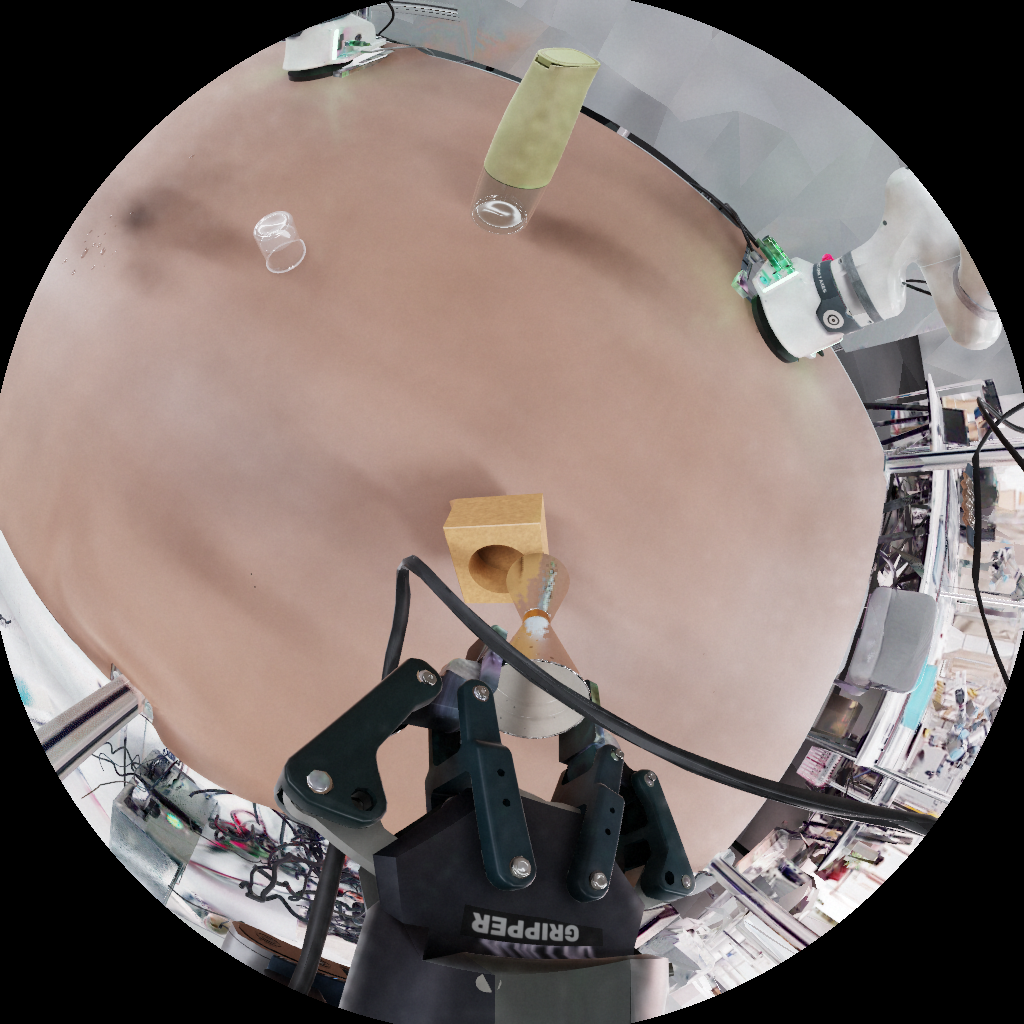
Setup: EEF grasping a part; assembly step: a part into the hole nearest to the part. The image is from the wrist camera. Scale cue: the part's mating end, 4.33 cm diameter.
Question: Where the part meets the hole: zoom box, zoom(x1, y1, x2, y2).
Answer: zoom(430, 480, 720, 770)
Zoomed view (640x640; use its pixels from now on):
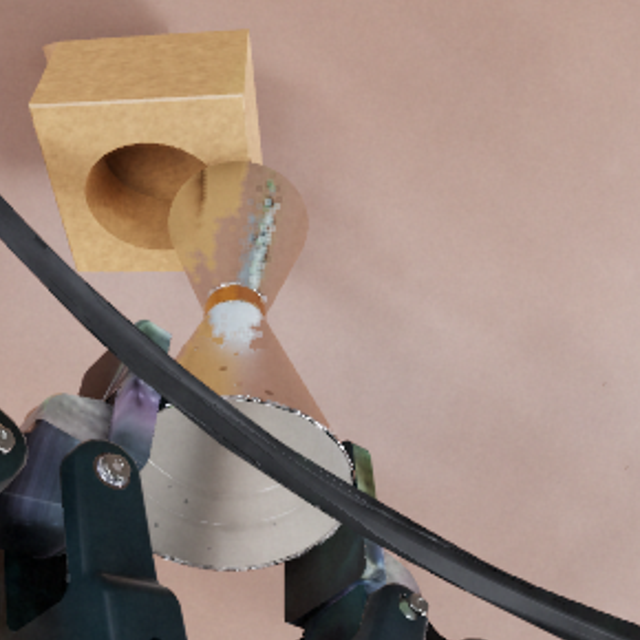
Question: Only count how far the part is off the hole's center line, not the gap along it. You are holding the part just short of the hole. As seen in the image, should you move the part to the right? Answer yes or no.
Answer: No
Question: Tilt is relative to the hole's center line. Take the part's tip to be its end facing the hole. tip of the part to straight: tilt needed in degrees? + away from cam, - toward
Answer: -17°
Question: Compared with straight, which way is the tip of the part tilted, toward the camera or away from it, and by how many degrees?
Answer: Away from the camera, 17°
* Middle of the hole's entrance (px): [154, 199]
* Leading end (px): [238, 225]
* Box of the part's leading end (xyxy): [168, 160, 308, 285]
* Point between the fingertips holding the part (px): [231, 406]
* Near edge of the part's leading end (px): [249, 161]
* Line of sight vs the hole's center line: 42°
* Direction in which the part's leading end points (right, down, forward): [0.08, -0.26, 0.96]
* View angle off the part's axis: 26°
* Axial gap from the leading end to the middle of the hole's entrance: 7.1 mm
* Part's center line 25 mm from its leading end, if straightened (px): [233, 283]
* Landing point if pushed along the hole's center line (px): [239, 210]
